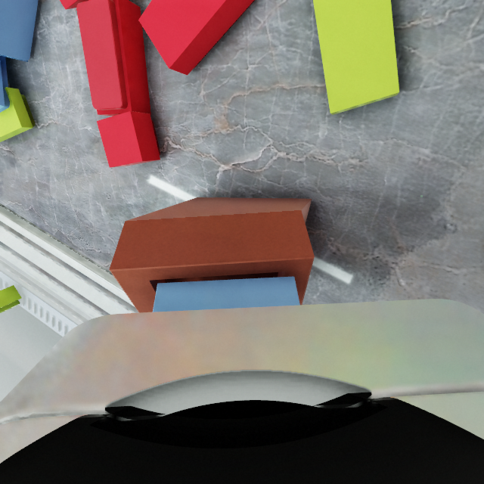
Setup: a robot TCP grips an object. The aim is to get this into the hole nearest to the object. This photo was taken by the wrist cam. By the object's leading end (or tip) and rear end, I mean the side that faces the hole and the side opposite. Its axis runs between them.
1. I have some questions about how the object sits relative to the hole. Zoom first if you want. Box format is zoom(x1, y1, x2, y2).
zoom(120, 160, 370, 410)
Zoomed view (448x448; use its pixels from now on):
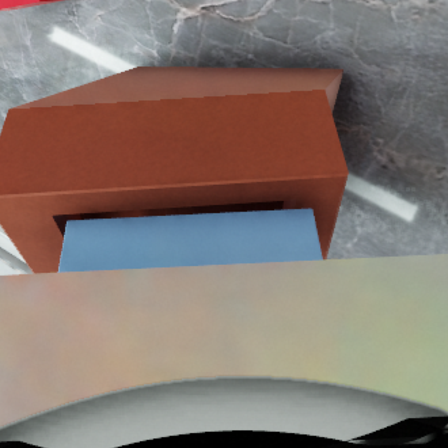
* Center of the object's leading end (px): (193, 244)
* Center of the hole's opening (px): (179, 239)
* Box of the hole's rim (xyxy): [51, 199, 296, 272]
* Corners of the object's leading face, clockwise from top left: (66, 220), (312, 207), (299, 263), (91, 274)
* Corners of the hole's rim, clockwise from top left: (51, 215), (296, 199), (287, 259), (81, 272)
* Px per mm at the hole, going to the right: 3.5
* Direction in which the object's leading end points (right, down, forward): [-0.05, -0.76, 0.64]
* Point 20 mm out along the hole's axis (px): (179, 306)
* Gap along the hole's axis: 2.7 mm
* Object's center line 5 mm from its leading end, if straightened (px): (193, 259)
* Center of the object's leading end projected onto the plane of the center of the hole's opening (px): (193, 235)
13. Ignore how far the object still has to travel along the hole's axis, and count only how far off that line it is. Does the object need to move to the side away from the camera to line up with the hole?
Yes
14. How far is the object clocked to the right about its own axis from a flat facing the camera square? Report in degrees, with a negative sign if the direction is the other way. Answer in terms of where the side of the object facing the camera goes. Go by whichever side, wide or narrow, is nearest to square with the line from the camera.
-2
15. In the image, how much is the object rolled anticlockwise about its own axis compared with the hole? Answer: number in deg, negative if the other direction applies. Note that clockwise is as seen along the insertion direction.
-1
